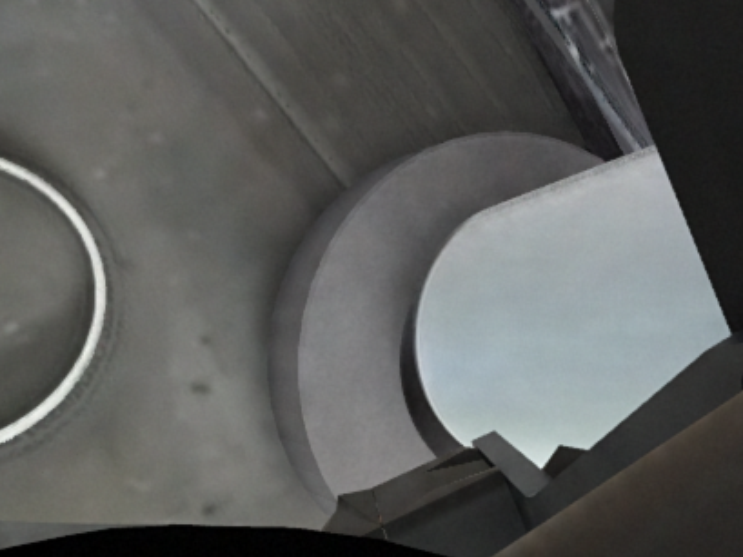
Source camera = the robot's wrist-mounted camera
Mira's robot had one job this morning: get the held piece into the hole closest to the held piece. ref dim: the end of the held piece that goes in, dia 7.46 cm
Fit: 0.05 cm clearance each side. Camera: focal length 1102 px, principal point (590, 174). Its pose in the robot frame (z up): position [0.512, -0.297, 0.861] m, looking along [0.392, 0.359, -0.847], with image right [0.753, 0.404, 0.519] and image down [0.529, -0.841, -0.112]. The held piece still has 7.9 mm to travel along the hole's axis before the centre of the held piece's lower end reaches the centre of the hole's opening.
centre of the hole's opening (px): (522, 354)
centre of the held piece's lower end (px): (531, 331)
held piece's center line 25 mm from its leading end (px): (577, 324)
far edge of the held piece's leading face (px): (641, 336)
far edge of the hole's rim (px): (632, 357)
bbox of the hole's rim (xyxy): [399, 223, 631, 488]
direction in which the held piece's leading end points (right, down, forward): [-0.52, 0.20, 0.83]
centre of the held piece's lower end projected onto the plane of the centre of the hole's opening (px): (518, 331)
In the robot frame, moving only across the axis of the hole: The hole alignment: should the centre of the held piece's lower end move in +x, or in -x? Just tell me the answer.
+x
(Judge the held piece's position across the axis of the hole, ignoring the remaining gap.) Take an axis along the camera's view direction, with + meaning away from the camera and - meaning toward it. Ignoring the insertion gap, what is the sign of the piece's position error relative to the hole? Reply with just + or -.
-
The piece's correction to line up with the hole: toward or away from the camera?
Away
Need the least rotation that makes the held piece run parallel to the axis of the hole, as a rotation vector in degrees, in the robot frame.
[5, 2, 0]
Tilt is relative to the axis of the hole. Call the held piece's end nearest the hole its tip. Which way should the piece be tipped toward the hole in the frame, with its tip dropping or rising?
rising
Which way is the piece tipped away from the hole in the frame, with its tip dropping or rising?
dropping
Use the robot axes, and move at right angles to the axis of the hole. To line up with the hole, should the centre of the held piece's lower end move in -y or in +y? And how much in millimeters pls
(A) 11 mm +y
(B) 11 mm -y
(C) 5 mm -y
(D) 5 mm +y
C
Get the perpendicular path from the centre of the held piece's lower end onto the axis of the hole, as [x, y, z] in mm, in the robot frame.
[4.1, -5.2, 0.0]
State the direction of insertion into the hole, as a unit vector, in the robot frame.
[0.00, 0.00, -1.00]
